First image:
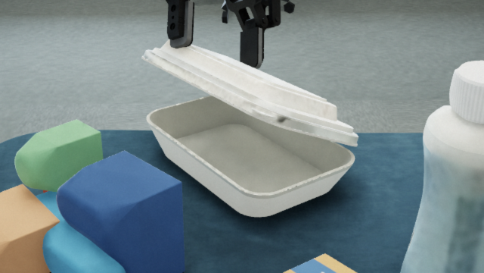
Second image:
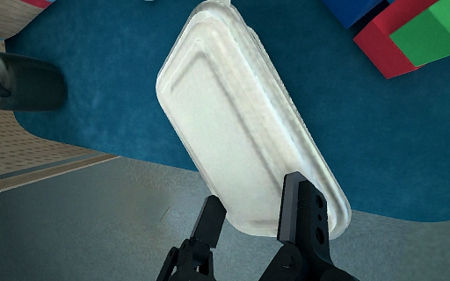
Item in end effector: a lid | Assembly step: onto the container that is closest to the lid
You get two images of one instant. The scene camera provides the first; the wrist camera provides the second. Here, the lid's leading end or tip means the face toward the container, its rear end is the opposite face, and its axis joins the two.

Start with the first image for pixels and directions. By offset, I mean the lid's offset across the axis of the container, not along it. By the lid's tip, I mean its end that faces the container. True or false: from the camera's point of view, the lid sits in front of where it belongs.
False

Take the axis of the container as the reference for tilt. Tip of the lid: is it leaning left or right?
Left.

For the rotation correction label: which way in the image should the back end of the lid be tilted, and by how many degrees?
Left, 20.1°

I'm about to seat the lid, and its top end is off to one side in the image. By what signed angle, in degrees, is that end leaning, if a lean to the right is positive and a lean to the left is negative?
20.1°

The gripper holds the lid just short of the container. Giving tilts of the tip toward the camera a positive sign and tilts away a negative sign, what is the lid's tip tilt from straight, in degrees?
+18.1°
